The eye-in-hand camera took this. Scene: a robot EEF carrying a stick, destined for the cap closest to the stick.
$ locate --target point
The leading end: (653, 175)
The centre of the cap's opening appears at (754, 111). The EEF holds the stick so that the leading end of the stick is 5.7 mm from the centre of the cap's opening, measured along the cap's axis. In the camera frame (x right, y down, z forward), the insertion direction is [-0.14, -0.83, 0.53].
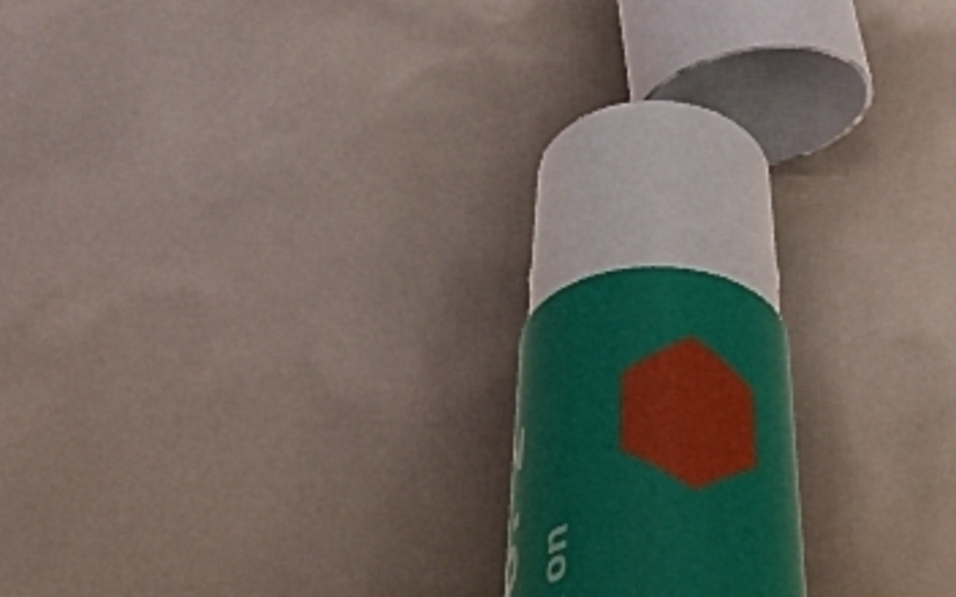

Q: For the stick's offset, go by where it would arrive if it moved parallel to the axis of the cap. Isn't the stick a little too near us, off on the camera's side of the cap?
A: Yes
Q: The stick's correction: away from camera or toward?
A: Away from the camera.
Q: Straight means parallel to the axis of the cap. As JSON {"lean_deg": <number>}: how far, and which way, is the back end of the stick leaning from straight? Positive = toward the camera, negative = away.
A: {"lean_deg": 12}
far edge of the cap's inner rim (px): (760, 165)
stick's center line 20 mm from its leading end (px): (654, 396)
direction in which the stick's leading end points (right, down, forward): [-0.02, -0.71, 0.70]
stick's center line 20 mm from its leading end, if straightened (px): (689, 420)
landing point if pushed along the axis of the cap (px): (644, 113)
